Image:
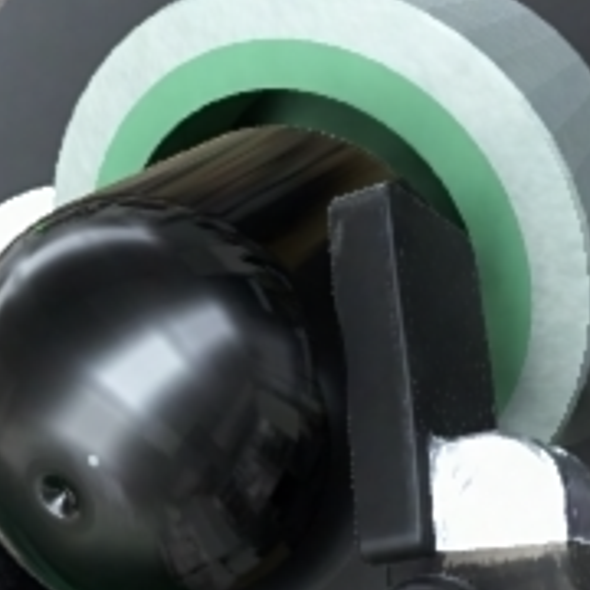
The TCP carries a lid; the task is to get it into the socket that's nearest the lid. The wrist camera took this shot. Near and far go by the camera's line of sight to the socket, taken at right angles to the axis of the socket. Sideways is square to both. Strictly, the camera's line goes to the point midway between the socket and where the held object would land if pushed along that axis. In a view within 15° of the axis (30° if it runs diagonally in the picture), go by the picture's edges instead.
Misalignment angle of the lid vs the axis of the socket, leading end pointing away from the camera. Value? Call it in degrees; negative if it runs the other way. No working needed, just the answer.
0.7

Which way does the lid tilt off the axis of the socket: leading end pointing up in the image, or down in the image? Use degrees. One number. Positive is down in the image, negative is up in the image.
-1.0
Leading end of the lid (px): (291, 312)
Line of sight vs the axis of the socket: 32.8 deg
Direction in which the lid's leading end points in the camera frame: [0.49, -0.20, 0.85]

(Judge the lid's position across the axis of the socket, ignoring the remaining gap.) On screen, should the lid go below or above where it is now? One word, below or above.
above

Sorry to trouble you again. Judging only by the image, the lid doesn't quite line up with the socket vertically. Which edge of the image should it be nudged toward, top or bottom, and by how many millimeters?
Top, 3.2 mm
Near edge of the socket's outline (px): (435, 171)
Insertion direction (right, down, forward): [0.50, -0.20, 0.84]
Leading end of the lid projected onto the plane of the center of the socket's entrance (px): (300, 305)
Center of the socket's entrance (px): (287, 286)
